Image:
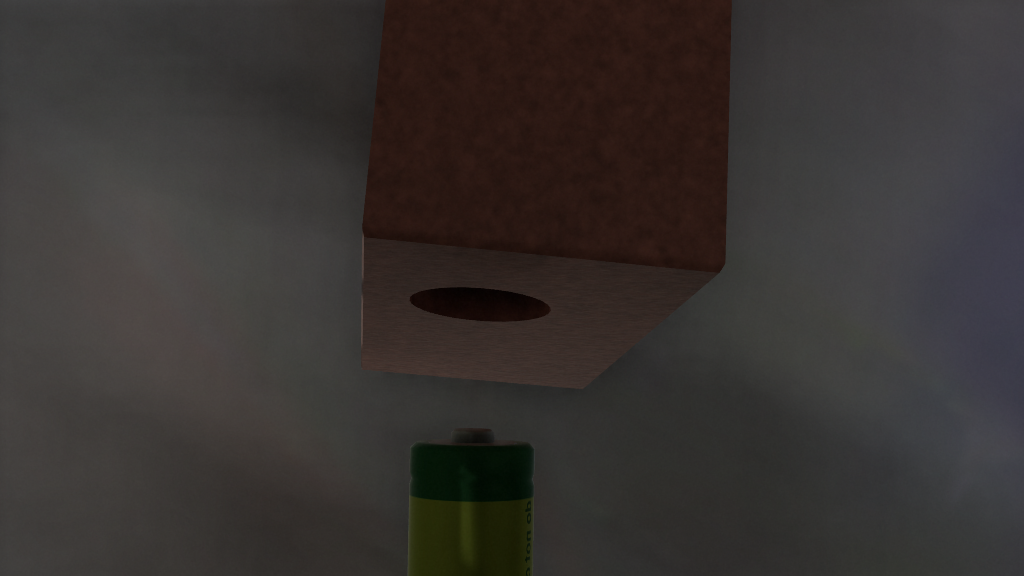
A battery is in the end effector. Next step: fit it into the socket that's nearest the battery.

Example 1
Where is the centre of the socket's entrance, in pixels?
(480, 305)

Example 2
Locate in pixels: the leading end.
(472, 429)

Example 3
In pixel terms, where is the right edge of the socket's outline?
(550, 310)

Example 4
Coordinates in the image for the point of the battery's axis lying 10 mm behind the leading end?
(470, 551)

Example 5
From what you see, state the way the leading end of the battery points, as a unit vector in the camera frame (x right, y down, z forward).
[0.02, -1.00, 0.06]

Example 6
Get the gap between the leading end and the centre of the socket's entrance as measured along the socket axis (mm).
9.4 mm

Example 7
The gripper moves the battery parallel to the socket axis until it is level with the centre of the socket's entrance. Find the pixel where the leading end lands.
(481, 318)

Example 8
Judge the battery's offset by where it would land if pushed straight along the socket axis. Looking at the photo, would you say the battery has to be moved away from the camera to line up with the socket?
No

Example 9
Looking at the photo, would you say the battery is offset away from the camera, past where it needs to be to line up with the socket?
Yes

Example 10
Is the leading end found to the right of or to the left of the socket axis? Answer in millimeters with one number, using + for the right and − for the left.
+0.2

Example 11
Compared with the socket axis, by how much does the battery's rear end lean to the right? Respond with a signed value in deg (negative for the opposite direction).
+3

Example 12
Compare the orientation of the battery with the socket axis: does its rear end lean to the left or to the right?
Right

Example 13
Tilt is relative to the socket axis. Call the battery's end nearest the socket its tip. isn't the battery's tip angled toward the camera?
yes

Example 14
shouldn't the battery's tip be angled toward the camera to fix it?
no
